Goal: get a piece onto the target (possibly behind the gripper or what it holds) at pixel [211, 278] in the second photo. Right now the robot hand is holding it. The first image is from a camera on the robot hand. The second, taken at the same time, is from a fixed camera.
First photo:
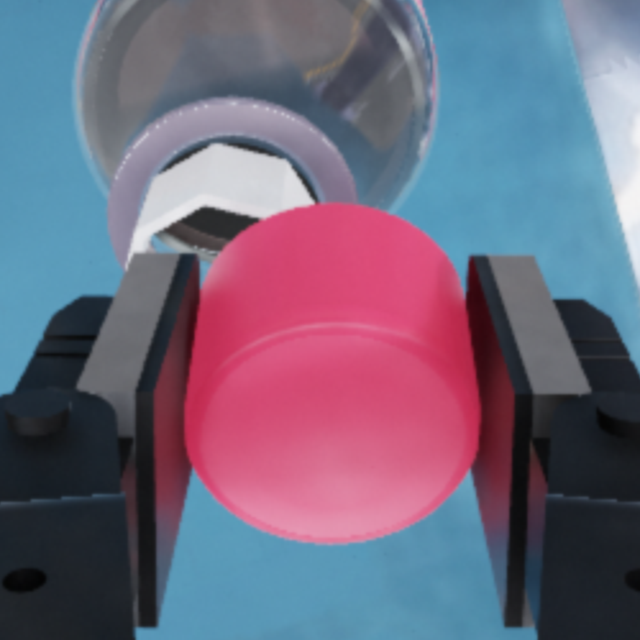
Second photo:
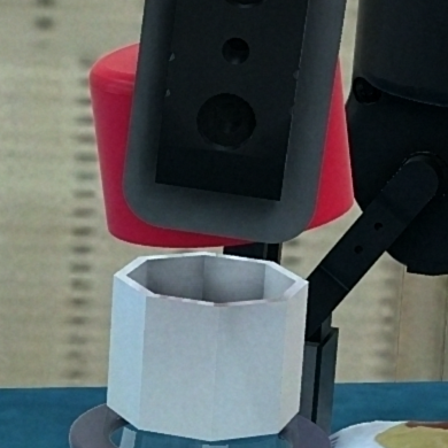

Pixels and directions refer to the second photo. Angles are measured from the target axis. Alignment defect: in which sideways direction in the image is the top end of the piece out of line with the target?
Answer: Left

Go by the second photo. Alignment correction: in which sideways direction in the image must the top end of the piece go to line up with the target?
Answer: Right

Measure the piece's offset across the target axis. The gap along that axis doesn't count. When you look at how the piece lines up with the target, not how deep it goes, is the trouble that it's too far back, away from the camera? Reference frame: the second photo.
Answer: No

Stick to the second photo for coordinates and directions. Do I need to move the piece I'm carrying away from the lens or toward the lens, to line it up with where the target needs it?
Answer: I need to move it away from the lens.

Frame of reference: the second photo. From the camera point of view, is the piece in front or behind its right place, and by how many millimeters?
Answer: In front, 13.8 mm

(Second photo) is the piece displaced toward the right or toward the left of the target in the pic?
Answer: toward the right
